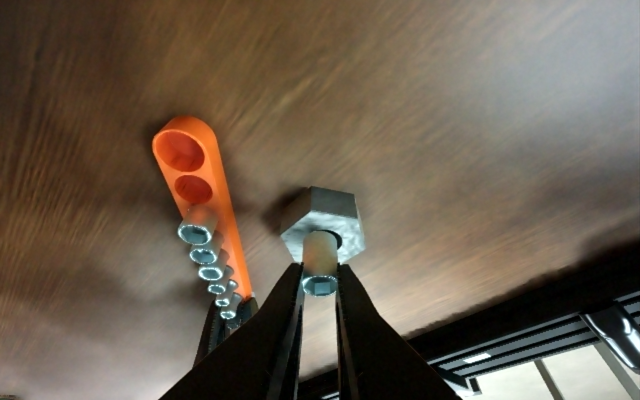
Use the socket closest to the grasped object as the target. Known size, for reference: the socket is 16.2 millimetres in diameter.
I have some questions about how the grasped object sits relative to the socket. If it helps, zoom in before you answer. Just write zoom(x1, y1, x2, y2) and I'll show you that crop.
zoom(250, 180, 380, 310)
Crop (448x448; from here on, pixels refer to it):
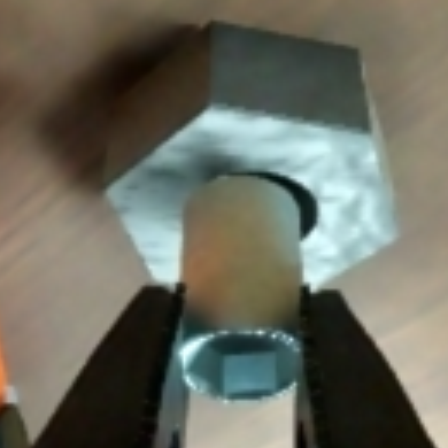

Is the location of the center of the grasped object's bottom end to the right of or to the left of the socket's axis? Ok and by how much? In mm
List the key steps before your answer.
Leading end at (240, 213), socket at (255, 214)
Gap along the axis ≈ 4.7 mm
Pushed straight in, it lands at (240, 183)
Its miss has a component of 14.3 px left
Scale that way ≈ 8.01 px/mm
Offset = 14.3 / 8.01 = 1.8 mm
So: Left, 1.8 mm

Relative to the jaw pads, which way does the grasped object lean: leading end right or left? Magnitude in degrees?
Left, 1°

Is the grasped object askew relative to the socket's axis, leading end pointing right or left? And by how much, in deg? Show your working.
Leading end at (240, 213)
20 mm back along its center line: (240, 359)
If it were straight, that would be at (241, 361)
The difference has a component of 1.5 px left
At about 9.73 px/mm, that's 1.5 / 9.73 = 0.2 mm
Its rear end leans asin(0.2 / 20) = 1° that way, so its leading end points right
So: Right, 1°

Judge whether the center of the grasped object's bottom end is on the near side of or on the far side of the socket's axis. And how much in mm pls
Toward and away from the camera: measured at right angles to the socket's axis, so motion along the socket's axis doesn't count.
Near side, 5.7 mm

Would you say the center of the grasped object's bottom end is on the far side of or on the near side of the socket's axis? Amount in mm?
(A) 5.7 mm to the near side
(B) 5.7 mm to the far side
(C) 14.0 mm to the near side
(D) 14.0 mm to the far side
A

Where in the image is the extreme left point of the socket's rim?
(191, 215)

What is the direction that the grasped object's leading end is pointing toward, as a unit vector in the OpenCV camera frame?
[0.00, -0.63, 0.78]

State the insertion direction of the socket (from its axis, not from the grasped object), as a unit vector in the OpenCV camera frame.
[0.00, -0.65, 0.76]

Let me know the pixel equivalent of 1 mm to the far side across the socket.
5.2
